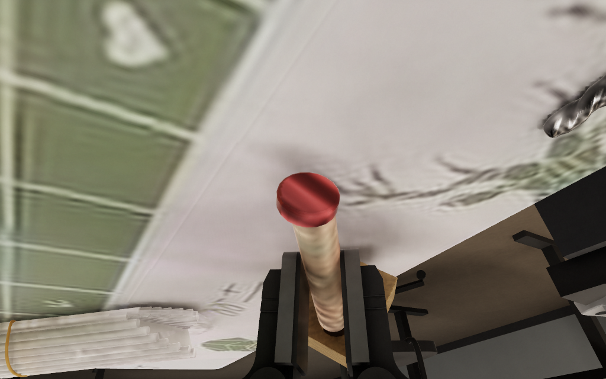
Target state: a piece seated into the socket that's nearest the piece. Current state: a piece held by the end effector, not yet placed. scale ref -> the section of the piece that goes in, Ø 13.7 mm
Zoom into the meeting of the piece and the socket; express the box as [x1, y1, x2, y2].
[280, 270, 380, 370]
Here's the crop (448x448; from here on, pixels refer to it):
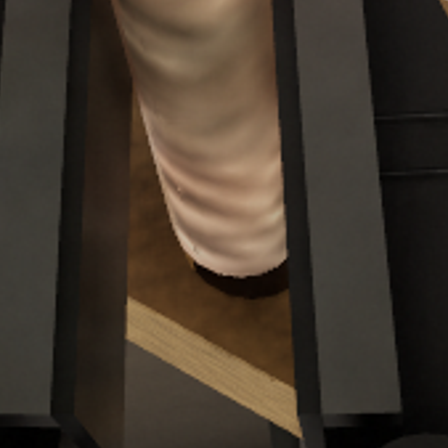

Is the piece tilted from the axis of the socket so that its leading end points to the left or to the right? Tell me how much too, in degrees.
0.0°

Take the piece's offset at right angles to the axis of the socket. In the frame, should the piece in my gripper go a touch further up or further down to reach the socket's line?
up

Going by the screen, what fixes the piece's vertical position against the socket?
Bring it higher

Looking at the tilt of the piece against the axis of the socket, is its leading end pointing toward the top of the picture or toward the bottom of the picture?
down

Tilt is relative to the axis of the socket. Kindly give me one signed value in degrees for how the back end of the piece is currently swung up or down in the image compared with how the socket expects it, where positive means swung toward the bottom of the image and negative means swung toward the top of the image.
-9.5°

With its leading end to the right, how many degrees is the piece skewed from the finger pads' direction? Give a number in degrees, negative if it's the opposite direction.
-0.1
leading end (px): (240, 211)
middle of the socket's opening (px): (250, 222)
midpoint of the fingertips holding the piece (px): (195, 40)
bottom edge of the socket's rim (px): (254, 299)
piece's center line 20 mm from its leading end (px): (221, 116)
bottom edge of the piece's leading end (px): (242, 280)
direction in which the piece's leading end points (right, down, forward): [0.15, 0.69, 0.71]
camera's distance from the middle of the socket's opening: 17.9 cm

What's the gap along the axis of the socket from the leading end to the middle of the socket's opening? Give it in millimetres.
Unclear from nearly end-on: roughly 0 to 12 mm. A look from the side would help.
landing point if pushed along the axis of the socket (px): (245, 229)
